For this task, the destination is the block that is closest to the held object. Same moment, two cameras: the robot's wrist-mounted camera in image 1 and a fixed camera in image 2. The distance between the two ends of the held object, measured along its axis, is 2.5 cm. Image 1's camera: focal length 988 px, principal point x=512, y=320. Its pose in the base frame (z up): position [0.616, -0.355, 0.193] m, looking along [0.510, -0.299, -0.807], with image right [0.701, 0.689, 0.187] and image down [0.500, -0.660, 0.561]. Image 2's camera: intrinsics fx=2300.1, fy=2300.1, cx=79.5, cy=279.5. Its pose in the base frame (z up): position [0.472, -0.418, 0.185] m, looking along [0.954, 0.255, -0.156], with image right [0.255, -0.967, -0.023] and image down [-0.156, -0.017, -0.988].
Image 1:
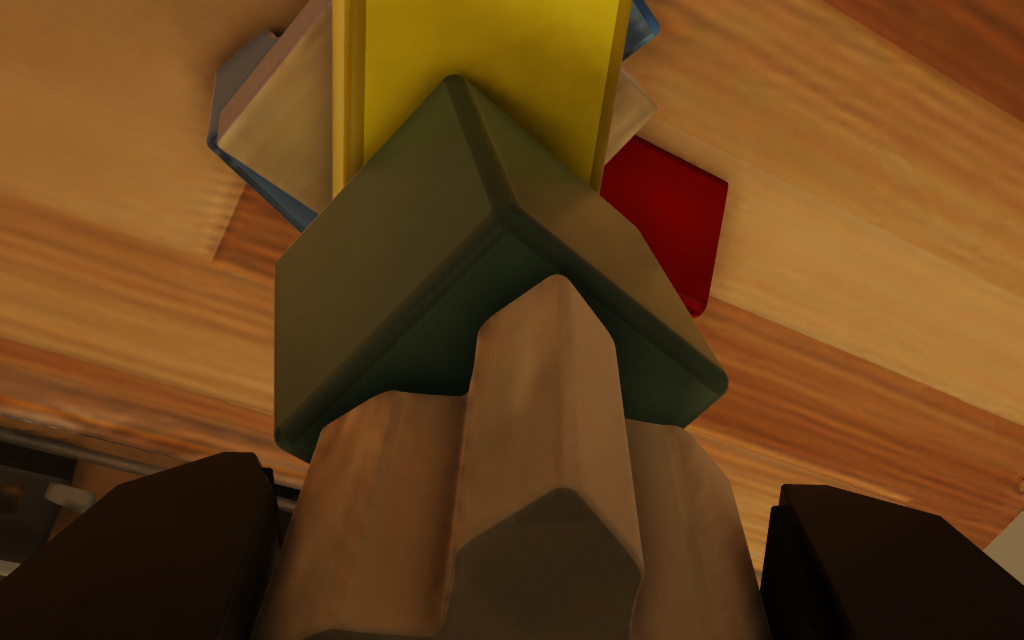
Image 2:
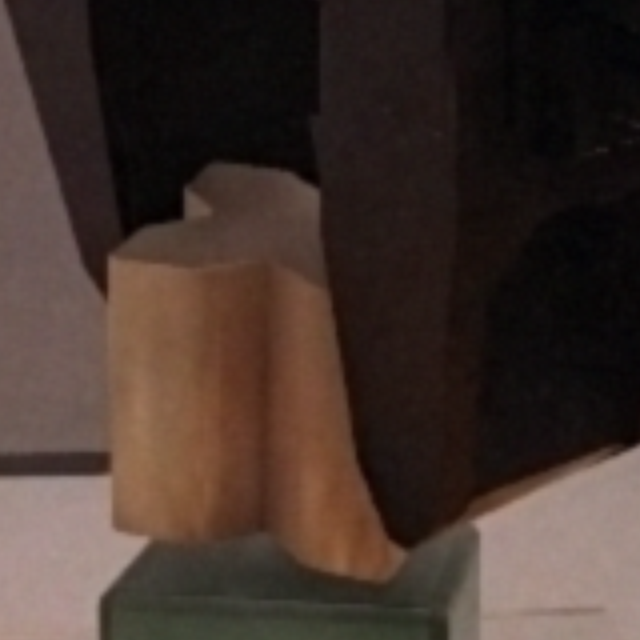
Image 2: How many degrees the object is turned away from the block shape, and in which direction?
9° clockwise
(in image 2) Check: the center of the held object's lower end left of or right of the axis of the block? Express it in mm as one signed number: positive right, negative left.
-0.3
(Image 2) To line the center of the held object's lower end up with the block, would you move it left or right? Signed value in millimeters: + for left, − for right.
-0.3
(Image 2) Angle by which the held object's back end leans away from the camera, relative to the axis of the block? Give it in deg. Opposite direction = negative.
-14
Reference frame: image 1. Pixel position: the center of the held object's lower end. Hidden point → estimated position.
x=525, y=458
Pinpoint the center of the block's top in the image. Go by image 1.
x=512, y=419
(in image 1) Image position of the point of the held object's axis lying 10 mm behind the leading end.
x=523, y=541
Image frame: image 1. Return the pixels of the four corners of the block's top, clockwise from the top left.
x=507, y=205, x=741, y=391, x=516, y=580, x=265, y=450
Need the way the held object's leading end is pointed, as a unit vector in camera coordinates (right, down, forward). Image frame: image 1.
[0.03, -0.47, 0.88]
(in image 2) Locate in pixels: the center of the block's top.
x=297, y=552
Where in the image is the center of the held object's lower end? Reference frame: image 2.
x=294, y=493
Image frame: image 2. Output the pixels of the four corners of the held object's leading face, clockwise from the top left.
x=209, y=412, x=469, y=457, x=392, y=588, x=107, y=532
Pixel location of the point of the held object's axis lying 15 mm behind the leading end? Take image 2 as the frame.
x=297, y=335
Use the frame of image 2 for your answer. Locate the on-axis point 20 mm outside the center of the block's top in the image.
x=295, y=326
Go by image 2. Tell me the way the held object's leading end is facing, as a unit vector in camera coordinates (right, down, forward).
[0.02, 0.92, 0.39]
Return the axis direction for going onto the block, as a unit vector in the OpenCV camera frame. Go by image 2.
[0.02, 0.99, 0.16]
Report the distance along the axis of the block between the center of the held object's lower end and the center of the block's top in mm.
5.3 mm
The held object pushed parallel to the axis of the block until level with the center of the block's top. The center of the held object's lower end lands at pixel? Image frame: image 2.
x=294, y=552
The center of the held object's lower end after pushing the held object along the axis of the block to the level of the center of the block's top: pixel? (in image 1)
x=513, y=417
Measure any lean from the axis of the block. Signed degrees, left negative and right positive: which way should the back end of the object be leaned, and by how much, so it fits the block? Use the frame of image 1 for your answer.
+11°
